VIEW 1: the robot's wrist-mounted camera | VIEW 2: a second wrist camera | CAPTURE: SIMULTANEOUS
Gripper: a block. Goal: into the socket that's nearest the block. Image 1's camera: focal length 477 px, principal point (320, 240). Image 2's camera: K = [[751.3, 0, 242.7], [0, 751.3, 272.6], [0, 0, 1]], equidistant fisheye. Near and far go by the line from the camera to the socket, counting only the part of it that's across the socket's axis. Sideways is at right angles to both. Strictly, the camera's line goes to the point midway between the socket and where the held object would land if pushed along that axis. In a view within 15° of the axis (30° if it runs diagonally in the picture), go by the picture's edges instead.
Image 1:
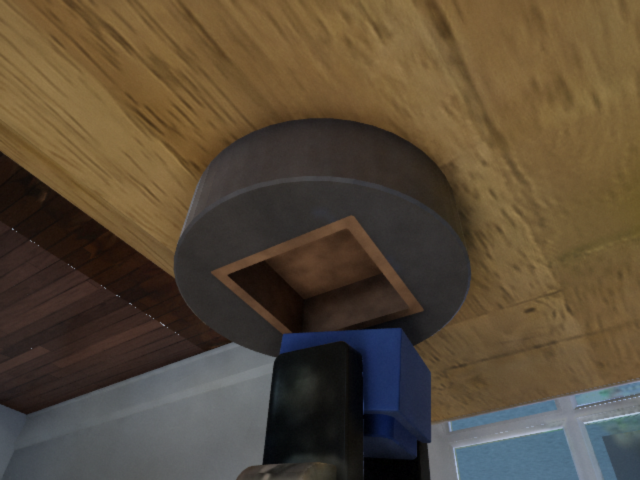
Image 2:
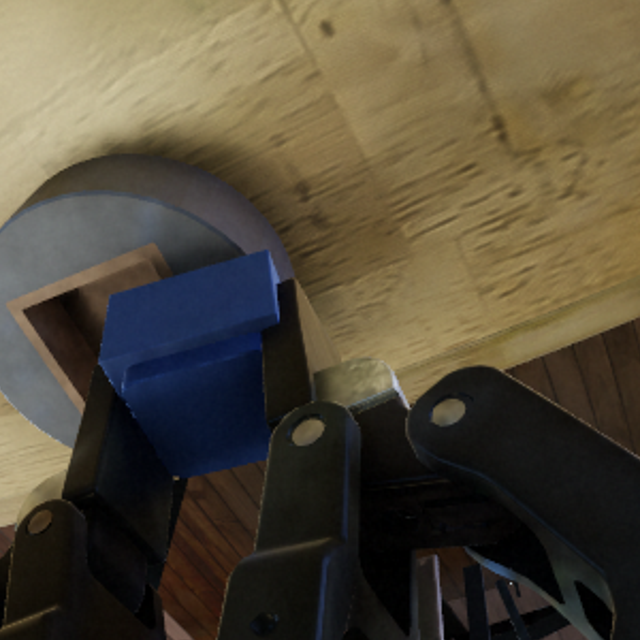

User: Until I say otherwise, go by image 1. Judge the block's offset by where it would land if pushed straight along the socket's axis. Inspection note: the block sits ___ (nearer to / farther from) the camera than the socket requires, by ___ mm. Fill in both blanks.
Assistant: Farther from, 21 mm

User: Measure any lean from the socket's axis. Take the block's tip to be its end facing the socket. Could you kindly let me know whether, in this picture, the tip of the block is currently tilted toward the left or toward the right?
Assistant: The tip is tilted toward the right.

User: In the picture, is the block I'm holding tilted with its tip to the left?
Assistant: No

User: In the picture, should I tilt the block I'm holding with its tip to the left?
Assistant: Yes

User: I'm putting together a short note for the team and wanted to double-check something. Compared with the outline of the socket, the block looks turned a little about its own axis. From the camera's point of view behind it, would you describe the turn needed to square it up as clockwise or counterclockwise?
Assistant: Counterclockwise

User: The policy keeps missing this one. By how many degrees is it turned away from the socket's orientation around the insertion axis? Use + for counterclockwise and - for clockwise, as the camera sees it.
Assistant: -9°

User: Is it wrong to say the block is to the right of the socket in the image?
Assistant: No

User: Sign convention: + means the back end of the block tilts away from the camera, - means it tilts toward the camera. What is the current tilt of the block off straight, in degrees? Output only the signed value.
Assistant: +11

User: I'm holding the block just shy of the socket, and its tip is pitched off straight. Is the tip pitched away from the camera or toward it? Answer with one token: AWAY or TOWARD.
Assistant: TOWARD

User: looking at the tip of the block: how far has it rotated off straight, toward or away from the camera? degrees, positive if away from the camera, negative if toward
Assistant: -11°
